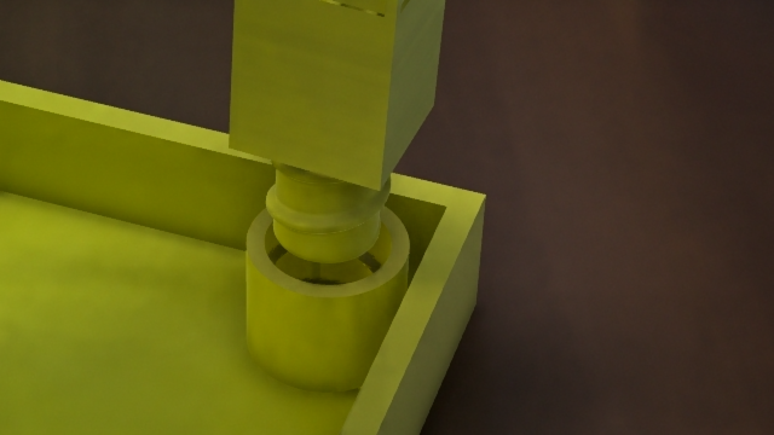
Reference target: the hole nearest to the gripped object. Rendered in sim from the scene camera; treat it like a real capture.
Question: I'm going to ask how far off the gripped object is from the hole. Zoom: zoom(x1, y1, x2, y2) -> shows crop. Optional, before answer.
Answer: zoom(110, 0, 540, 430)
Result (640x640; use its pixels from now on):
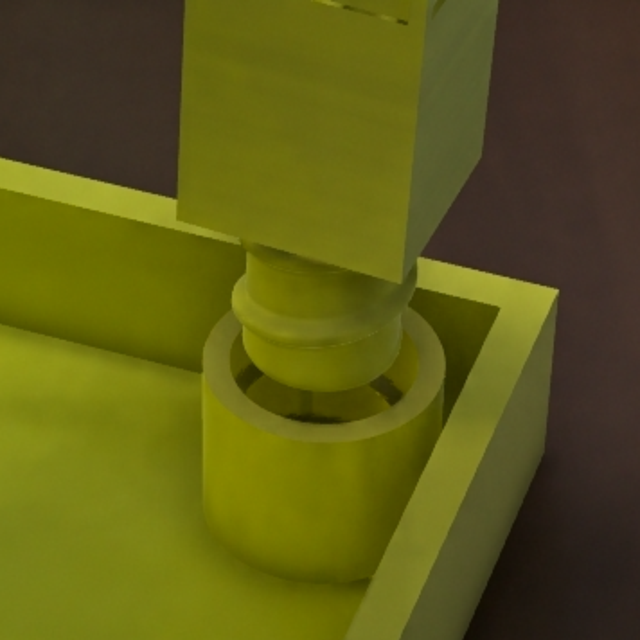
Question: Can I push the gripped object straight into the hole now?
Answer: Not yet. Tilt the gripped object's top 2° to the left and 2° nearer to the camera, pivoting on its bottom. Then push it straight in.
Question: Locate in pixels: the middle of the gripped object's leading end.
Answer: [321, 344]
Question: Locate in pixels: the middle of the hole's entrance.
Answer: [324, 360]
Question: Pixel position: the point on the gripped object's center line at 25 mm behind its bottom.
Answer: [333, 189]
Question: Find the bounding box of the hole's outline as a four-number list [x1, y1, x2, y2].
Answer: [230, 299, 416, 423]
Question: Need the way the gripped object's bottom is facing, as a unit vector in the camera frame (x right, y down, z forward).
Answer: [-0.08, 0.78, 0.62]
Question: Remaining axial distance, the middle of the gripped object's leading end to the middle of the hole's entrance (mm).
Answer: 3.0 mm
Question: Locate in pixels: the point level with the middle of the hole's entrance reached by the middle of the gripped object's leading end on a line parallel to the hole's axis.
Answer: [320, 361]
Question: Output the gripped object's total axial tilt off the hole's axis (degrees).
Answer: 3
